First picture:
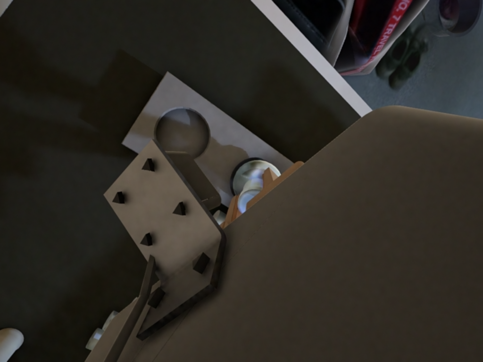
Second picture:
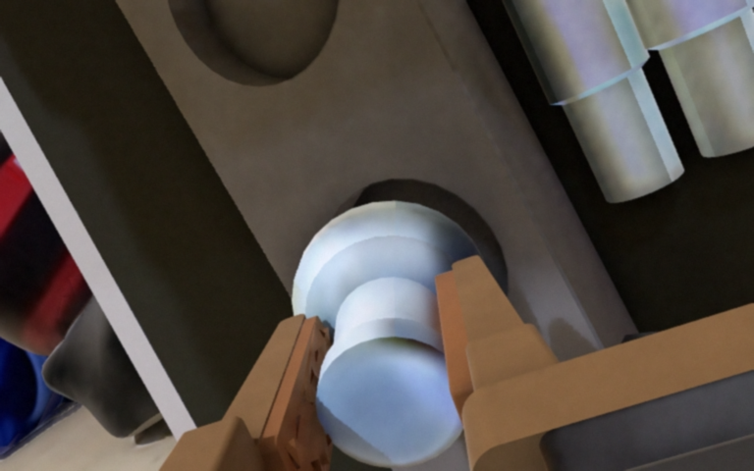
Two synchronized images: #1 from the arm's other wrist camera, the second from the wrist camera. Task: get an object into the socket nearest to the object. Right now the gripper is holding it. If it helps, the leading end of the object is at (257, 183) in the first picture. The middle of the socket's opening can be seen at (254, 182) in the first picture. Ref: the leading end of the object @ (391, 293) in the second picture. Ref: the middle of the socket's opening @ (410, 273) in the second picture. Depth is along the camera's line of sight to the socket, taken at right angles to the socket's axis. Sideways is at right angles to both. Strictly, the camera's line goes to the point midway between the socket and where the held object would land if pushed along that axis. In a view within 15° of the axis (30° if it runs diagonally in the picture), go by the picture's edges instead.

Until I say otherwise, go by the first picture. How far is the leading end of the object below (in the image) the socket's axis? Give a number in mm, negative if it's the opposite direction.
0
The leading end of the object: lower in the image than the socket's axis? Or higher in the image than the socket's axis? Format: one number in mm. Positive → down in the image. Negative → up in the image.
0
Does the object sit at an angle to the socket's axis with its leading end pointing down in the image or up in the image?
up
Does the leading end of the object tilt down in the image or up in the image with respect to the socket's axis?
up
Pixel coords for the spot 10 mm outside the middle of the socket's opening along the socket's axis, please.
(258, 184)
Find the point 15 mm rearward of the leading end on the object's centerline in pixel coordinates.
(256, 192)
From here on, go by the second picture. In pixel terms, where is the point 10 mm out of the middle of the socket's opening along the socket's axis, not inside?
(390, 295)
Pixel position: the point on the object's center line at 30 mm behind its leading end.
(392, 391)
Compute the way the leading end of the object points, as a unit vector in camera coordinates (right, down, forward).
[0.02, -0.34, 0.94]
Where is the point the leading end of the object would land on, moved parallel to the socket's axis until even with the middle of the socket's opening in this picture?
(408, 274)
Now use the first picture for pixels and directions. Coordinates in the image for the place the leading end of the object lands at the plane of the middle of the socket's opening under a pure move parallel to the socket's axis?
(254, 181)
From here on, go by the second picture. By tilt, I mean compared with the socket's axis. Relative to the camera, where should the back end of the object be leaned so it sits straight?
Away from the camera
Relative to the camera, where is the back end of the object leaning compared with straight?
Toward the camera
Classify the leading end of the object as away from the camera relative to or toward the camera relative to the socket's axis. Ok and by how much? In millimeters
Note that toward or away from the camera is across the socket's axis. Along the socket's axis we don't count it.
away, 1 mm
